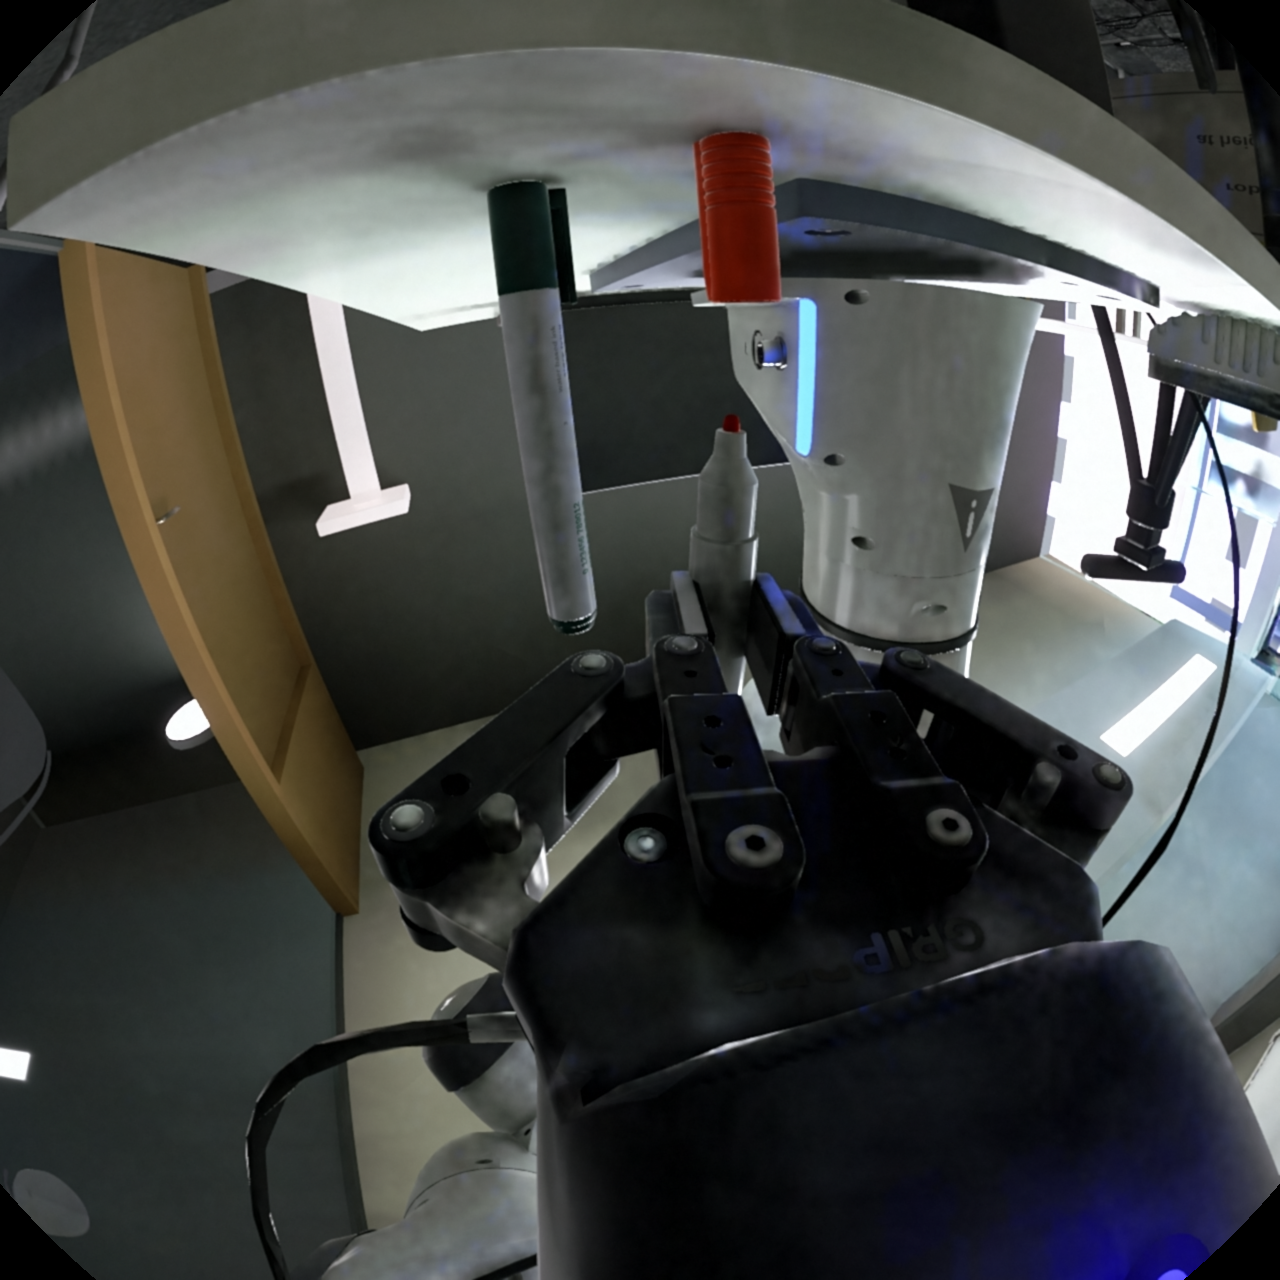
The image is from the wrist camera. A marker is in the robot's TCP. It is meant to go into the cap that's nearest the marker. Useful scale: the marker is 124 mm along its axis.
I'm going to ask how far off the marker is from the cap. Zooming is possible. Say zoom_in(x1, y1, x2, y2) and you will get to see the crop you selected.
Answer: zoom_in(620, 280, 910, 570)
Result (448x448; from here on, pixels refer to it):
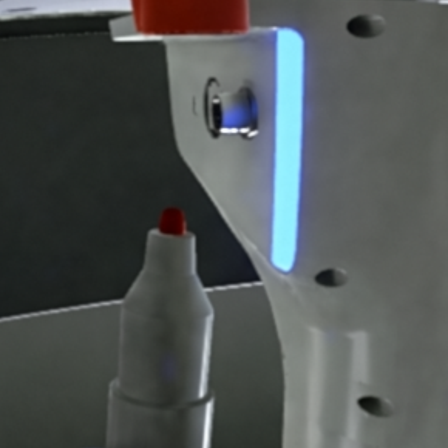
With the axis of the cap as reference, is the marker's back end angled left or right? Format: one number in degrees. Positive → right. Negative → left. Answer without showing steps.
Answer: -5.9
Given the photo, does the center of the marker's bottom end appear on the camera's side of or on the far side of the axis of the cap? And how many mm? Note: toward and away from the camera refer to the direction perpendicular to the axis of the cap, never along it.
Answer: Unclear from this view: somewhere between 29.0 mm to the camera's side and 2.0 mm to the far side. I'd look again from closer, or from another side.
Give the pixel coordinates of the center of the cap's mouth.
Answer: [194, 32]
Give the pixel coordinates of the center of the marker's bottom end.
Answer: [173, 207]
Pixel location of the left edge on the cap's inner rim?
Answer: [147, 34]
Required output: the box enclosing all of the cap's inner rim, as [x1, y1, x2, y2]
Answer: [148, 30, 241, 34]
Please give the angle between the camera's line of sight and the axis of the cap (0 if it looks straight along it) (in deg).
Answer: 88.3°
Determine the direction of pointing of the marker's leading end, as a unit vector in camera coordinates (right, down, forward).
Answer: [0.00, -0.84, -0.54]
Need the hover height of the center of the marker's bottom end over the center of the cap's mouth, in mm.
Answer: 27.2 mm
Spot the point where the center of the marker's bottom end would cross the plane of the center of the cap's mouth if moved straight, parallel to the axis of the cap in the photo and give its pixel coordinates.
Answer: [161, 32]
